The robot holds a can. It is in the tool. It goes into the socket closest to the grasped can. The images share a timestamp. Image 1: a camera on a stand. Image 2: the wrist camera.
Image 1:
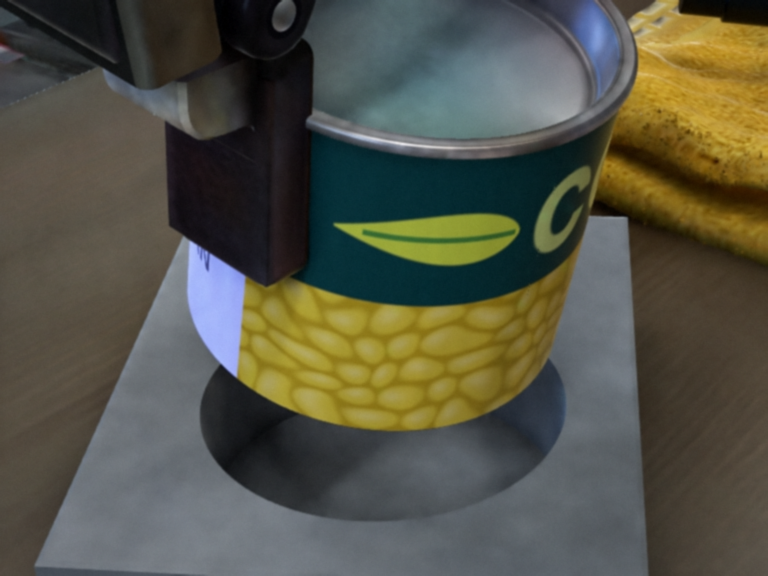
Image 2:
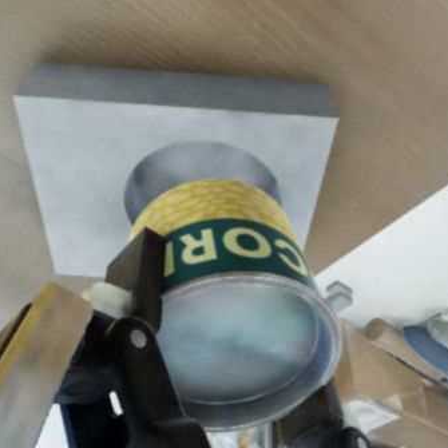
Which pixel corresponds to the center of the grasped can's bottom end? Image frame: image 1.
[373, 297]

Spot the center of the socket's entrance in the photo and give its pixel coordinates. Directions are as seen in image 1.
[382, 398]

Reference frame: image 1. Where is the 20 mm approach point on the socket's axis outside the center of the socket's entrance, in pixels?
[378, 308]

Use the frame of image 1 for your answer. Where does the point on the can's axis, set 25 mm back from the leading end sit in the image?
[392, 183]

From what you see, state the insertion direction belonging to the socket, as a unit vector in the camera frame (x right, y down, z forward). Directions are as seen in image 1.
[0.04, 0.84, 0.53]

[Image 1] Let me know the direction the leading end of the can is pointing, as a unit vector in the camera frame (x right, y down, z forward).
[-0.13, 0.75, 0.65]

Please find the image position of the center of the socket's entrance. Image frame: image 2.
[202, 206]

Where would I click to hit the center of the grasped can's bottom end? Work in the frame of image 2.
[211, 250]

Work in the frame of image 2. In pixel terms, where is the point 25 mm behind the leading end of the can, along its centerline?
[218, 293]

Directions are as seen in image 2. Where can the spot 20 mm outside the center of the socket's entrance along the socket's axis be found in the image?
[200, 239]

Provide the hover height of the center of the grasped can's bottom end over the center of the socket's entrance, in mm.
25.3

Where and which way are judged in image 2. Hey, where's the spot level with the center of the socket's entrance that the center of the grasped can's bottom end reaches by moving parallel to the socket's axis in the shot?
[213, 207]

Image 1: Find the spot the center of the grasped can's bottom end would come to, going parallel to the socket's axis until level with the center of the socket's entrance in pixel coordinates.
[378, 413]

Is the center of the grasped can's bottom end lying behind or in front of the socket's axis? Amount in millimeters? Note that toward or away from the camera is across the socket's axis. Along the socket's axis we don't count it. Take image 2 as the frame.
0.1 mm behind

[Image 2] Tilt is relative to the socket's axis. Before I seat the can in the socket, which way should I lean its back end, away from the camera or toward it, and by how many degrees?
Away from the camera, by 10 degrees.

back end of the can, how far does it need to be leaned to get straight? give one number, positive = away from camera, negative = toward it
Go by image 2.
+10°

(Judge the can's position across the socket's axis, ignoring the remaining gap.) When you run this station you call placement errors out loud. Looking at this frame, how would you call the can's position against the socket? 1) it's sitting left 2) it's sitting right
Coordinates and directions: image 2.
2

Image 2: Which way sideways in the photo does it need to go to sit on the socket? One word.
left

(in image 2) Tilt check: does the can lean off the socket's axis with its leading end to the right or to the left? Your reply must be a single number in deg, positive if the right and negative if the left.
-8

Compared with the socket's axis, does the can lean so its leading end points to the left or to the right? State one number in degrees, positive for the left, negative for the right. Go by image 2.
8

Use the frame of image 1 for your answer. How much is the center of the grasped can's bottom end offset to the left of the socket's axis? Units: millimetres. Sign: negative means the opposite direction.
0.8

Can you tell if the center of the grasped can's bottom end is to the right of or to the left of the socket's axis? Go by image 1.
Left
